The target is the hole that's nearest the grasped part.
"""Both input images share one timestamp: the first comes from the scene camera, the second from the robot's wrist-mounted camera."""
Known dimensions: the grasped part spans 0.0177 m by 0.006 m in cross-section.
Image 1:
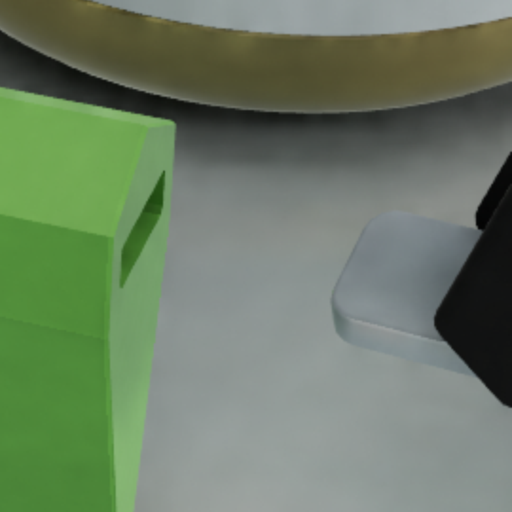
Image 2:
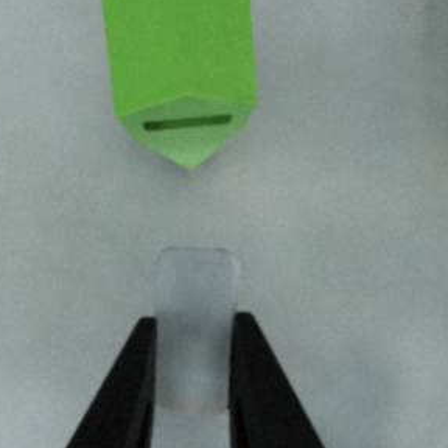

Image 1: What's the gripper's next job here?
Swing the grasped part's tail end 2 degrees toward the top of the picture and 8 degrees away from the viewer, pivoting on its leading end. Turn it 17 degrees clockwise, as seen from its tail end. Then guide it straight in.
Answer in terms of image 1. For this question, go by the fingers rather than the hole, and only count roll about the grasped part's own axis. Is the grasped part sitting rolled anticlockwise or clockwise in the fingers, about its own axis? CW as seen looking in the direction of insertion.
anticlockwise
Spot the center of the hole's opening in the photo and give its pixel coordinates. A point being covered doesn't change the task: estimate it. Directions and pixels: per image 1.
(142, 229)
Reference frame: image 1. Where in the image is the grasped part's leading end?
(349, 271)
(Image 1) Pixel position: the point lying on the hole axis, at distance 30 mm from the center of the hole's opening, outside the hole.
(382, 278)
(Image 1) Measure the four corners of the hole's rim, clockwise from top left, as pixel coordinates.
(165, 167), (162, 211), (119, 292), (121, 248)
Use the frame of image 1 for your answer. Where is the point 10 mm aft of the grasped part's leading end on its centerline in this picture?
(428, 291)
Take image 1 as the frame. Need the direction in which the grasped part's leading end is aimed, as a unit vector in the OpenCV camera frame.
[-0.87, -0.25, 0.42]
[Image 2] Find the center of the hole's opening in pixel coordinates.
(187, 123)
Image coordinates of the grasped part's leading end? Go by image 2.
(198, 247)
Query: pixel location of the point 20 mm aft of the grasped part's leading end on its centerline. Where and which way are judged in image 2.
(195, 338)
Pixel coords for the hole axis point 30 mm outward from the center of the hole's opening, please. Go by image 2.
(200, 266)
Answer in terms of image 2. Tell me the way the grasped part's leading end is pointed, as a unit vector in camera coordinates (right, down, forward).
[0.04, -1.00, -0.07]
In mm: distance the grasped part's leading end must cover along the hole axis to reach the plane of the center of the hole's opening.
26 mm
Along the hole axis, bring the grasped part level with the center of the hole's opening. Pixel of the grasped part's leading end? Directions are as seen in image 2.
(187, 122)
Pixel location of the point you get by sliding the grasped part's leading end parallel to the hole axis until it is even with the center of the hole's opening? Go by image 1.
(142, 228)
